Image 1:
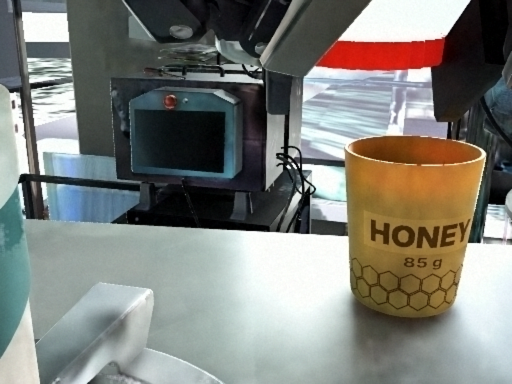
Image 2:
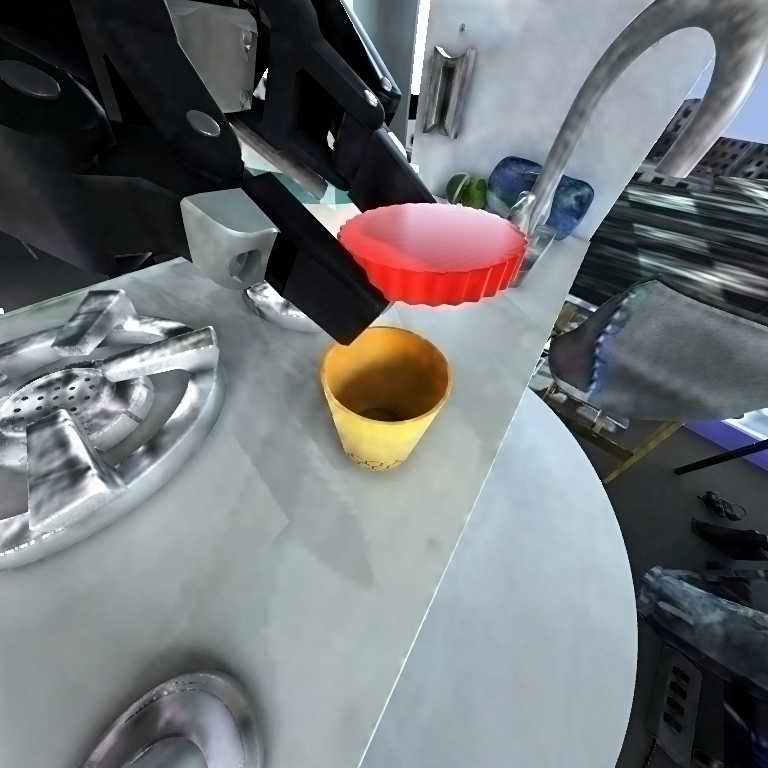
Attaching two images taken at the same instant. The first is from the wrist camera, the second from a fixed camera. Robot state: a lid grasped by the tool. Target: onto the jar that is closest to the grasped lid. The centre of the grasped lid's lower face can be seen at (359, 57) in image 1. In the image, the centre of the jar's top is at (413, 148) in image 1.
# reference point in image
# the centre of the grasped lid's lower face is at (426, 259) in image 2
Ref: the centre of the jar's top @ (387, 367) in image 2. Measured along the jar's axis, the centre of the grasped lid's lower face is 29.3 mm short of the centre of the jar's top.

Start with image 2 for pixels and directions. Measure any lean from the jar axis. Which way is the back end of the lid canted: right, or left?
It's canted left.

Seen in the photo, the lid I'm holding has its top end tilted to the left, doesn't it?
Yes

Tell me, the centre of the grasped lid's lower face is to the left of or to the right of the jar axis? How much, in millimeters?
6.3 mm right

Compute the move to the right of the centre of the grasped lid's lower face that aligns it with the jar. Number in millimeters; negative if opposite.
-6.3

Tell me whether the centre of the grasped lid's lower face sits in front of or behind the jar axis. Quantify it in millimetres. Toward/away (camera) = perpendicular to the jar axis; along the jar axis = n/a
18.3 mm behind
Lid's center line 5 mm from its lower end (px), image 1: (361, 40)
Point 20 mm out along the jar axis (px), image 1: (418, 86)
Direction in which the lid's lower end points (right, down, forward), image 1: [-0.01, 0.92, 0.38]
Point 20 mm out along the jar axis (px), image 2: (393, 319)
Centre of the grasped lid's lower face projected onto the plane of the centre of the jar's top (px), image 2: (410, 335)
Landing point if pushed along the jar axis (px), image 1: (354, 147)

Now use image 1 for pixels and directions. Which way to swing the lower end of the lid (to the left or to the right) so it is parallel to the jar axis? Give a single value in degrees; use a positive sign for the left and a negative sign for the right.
-2.0

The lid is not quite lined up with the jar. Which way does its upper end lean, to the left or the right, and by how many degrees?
To the right, 2.0°
